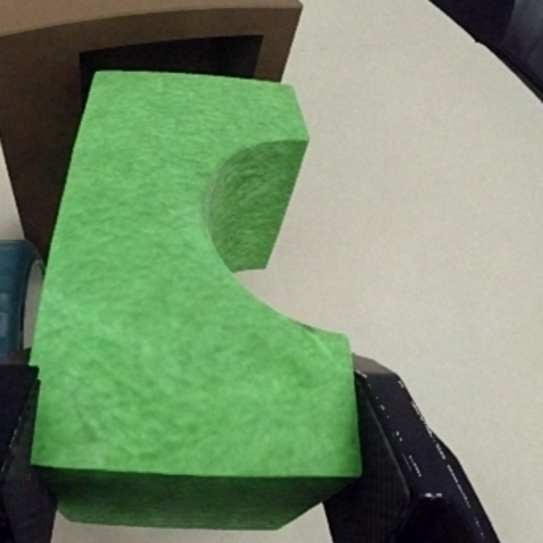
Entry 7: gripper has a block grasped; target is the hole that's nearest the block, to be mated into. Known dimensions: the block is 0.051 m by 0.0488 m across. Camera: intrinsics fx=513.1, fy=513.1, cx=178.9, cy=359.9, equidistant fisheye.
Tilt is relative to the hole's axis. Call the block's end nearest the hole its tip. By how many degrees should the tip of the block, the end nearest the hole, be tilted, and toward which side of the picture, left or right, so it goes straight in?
16° to the left
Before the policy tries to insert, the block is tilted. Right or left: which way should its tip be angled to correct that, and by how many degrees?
Left, 16 degrees
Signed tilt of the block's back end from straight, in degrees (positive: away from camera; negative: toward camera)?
-13°
